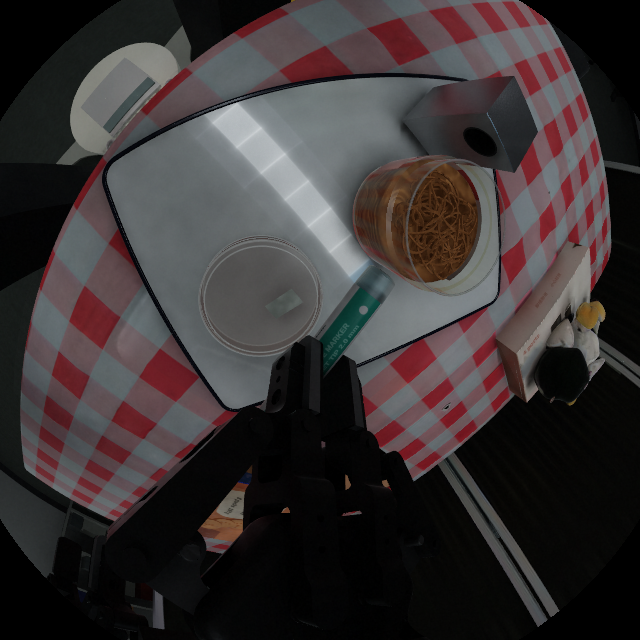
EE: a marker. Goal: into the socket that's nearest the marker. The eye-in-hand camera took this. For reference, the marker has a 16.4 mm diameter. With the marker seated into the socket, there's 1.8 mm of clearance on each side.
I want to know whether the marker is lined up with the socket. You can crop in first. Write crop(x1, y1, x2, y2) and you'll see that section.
crop(230, 20, 580, 370)
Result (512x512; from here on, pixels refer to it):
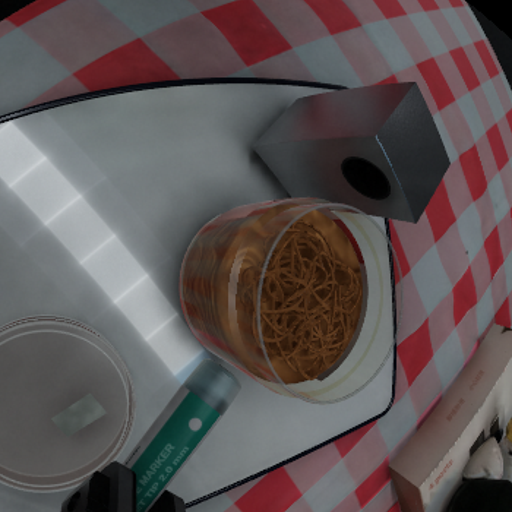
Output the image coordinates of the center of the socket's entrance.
[365, 178]
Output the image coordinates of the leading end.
[224, 370]
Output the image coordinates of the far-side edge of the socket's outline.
[357, 189]
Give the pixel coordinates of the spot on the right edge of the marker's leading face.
[243, 385]
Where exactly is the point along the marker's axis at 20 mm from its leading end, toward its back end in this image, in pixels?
[186, 420]
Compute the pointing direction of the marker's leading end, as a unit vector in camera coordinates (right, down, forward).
[0.60, -0.79, -0.15]
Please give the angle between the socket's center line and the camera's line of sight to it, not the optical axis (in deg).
51
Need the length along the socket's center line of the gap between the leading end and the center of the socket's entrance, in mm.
100.5
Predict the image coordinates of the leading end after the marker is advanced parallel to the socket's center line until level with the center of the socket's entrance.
[375, 168]
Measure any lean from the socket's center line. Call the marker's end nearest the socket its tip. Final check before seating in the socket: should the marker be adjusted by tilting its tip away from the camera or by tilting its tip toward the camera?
It should be adjusted by tilting its tip 4° toward the camera.
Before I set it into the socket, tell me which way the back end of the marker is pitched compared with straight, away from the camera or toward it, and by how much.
Toward the camera by 4°
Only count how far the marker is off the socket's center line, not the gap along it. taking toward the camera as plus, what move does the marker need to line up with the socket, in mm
-9.7 mm
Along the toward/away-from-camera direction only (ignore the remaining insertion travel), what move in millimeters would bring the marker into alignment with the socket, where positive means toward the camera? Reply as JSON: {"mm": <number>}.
{"mm": -9.7}
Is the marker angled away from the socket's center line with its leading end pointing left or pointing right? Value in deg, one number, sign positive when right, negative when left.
-1
